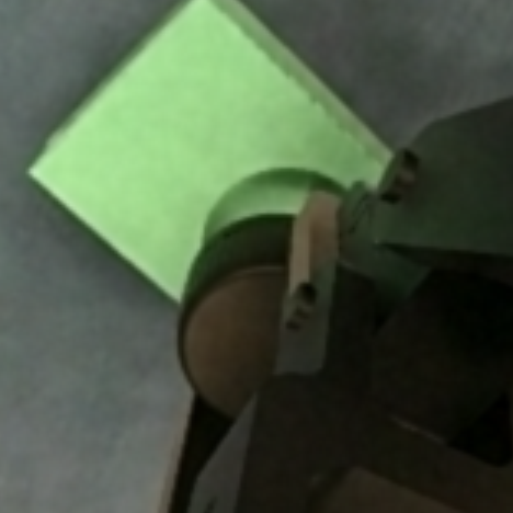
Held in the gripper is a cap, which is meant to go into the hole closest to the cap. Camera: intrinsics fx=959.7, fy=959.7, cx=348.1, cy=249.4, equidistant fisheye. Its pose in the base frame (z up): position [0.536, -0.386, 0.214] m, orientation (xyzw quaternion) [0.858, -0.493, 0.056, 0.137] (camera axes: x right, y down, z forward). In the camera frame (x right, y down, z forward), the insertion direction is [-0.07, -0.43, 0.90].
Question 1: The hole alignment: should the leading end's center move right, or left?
Right
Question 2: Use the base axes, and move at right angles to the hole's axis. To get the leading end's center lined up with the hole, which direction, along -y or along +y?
-y
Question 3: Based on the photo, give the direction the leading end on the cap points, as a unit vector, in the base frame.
[0.31, -0.01, -0.95]
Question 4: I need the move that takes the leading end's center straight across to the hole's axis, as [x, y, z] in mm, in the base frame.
[-0.3, -2.6, -0.1]
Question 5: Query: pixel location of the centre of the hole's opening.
(287, 248)
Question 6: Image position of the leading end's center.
(276, 296)
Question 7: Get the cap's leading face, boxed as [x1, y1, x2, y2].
[185, 212, 367, 373]
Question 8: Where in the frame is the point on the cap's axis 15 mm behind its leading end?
(275, 345)
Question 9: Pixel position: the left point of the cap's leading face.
(185, 296)
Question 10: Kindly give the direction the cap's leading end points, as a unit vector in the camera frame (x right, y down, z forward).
[-0.05, -0.43, 0.90]
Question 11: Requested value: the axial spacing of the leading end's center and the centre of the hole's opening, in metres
0.021 m
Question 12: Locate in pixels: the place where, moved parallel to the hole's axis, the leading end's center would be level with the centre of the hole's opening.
(276, 240)
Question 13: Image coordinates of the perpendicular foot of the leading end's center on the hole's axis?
(289, 305)
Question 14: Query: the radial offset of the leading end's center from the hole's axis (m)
0.003 m
